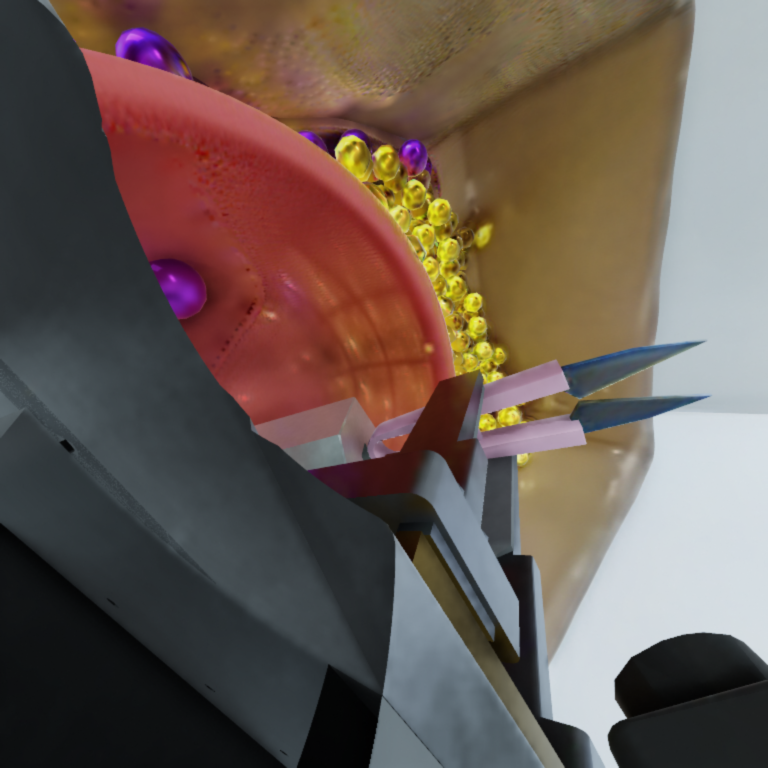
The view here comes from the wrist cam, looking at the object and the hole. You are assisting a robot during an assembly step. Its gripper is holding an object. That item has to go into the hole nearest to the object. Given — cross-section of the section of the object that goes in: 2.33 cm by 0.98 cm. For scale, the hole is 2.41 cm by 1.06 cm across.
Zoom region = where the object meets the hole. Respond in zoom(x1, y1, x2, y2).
zoom(270, 290, 580, 600)
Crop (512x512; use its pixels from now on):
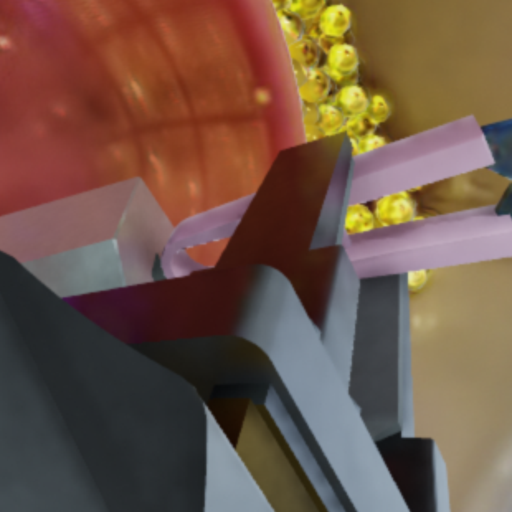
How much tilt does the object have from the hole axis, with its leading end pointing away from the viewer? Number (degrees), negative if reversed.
16.6
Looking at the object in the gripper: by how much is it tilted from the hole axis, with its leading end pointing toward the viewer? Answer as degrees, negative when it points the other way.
-16.6
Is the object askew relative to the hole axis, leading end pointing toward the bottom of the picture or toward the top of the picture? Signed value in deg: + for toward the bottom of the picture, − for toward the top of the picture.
-0.9
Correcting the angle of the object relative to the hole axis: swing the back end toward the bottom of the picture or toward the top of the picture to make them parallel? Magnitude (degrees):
0.9° up
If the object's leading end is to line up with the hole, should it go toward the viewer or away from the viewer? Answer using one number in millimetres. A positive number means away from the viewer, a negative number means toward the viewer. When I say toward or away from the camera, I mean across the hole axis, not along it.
2.1
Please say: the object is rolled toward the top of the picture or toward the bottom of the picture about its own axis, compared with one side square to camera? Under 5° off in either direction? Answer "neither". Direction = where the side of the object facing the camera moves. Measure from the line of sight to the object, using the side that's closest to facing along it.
down
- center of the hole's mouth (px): (169, 299)
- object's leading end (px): (170, 265)
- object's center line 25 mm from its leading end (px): (256, 244)
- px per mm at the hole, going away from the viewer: 1.1
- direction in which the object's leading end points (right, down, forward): [-0.84, 0.30, 0.44]
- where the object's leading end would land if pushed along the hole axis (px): (160, 267)
